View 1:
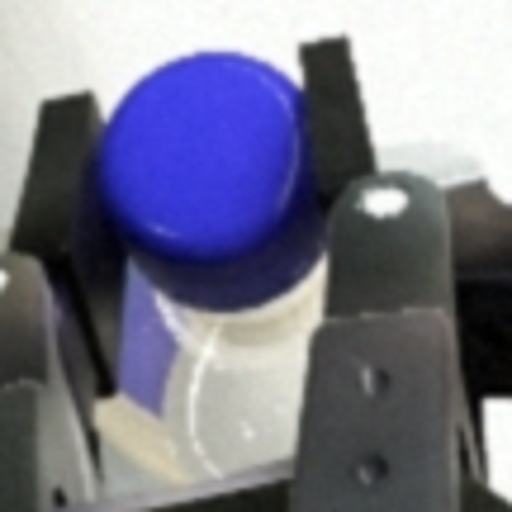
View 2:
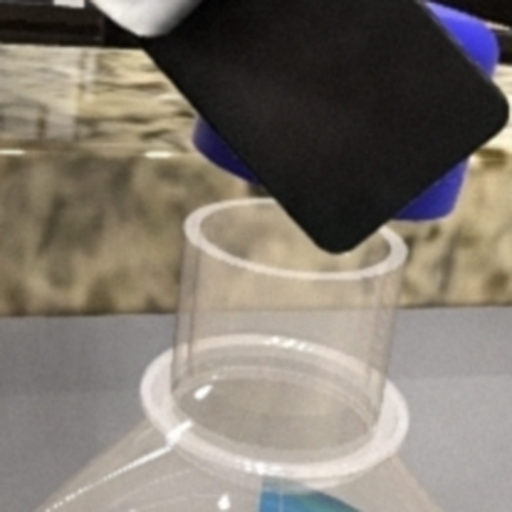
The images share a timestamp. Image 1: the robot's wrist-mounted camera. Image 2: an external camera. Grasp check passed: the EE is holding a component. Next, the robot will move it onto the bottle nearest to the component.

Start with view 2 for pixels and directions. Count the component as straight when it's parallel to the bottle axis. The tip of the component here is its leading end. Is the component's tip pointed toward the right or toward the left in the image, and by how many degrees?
Toward the left, 8°
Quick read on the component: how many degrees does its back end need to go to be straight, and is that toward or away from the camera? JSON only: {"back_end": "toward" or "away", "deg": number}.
{"back_end": "toward", "deg": 2}
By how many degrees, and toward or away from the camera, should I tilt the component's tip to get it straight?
2 degrees, away from the camera.
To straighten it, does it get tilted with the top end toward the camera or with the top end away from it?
Top toward
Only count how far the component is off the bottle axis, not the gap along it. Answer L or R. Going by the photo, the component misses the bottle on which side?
R
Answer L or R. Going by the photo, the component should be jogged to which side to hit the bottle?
L
